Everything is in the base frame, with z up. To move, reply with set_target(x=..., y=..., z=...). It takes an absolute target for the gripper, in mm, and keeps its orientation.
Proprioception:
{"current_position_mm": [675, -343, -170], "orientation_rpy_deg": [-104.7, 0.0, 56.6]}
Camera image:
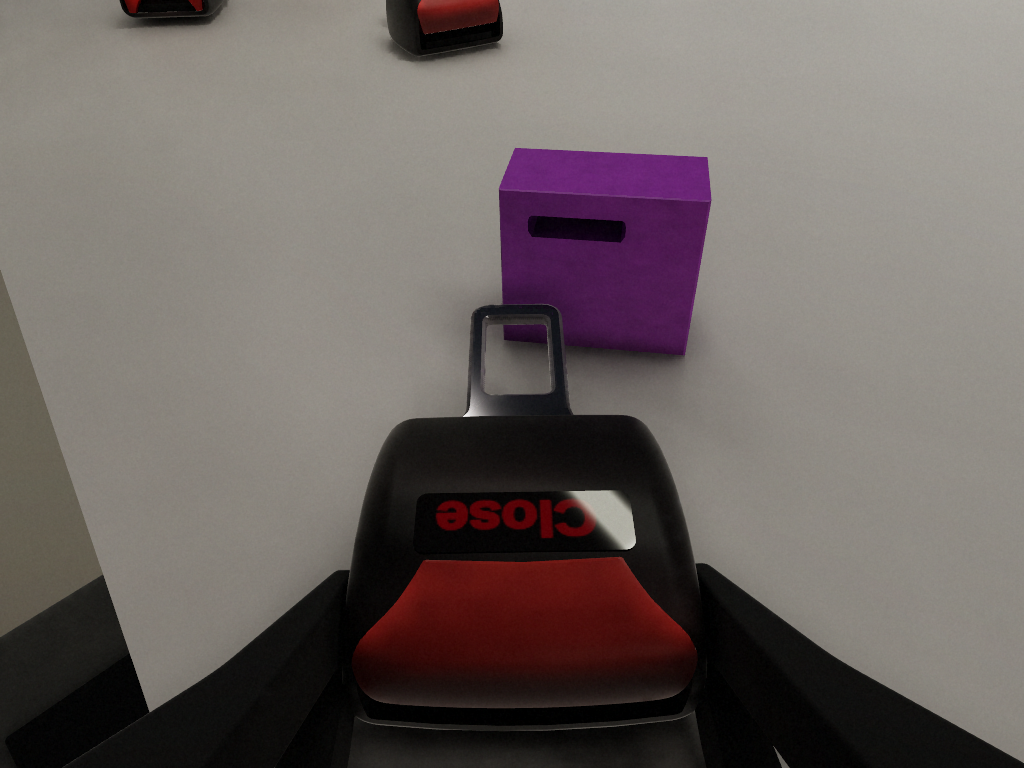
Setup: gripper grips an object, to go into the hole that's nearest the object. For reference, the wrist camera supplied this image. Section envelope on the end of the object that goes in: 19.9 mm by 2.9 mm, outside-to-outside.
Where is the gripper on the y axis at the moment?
-343 mm
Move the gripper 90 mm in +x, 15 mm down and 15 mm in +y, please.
set_target(x=765, y=-328, z=-185)
